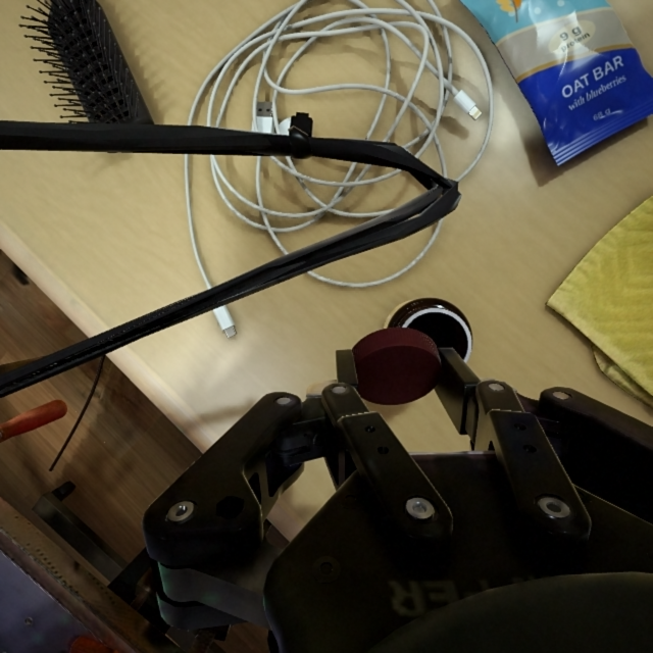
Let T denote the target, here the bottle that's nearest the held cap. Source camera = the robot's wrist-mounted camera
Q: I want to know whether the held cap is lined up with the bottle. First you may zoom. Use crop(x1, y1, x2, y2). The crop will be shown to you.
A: crop(290, 230, 520, 460)
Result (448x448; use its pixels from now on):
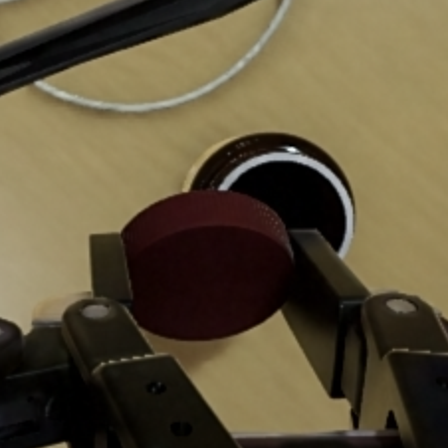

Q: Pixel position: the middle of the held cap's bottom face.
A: (199, 254)

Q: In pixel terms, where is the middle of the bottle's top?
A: (281, 223)

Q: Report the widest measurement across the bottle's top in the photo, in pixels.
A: 145

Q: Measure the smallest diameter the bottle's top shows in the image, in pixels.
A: 139

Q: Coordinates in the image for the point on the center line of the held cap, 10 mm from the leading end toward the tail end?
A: (205, 286)

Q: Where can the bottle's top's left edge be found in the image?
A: (208, 222)

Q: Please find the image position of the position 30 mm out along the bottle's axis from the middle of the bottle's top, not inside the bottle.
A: (302, 237)

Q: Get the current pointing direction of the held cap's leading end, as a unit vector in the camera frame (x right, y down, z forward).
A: [-0.01, -0.66, 0.75]

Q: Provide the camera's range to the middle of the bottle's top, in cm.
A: 18.7 cm

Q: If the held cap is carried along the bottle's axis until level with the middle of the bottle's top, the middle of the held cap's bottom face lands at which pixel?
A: (197, 246)

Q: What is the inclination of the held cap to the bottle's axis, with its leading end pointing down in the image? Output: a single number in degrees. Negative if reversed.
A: -38.1

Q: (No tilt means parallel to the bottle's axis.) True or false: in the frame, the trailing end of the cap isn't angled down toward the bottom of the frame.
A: False

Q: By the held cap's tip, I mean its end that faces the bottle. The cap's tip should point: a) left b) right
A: b

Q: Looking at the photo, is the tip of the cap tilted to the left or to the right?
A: To the left.

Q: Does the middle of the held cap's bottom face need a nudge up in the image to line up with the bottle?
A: yes

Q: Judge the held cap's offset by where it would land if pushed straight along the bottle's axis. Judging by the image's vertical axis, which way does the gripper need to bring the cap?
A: Up
